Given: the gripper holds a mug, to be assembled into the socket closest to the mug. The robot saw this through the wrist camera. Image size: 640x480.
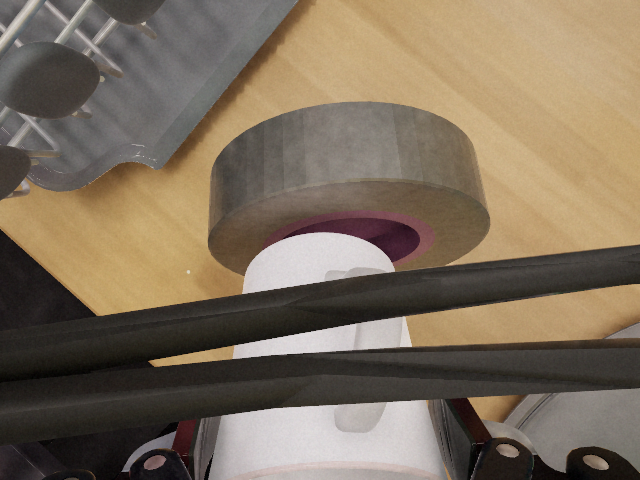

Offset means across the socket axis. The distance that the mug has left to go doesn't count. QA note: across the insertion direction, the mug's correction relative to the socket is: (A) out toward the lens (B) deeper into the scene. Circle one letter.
B
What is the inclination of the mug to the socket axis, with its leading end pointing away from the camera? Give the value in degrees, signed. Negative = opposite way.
20
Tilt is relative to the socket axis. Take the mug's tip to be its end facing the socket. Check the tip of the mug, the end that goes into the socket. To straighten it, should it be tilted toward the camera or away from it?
Toward the camera
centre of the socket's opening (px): x=347, y=248
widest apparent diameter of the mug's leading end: 150 px
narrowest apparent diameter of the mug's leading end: 93 px
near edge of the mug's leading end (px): x=314, y=231
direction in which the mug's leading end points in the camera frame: [-0.04, -0.73, 0.68]
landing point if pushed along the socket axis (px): x=317, y=241
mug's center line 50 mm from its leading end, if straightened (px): x=327, y=409
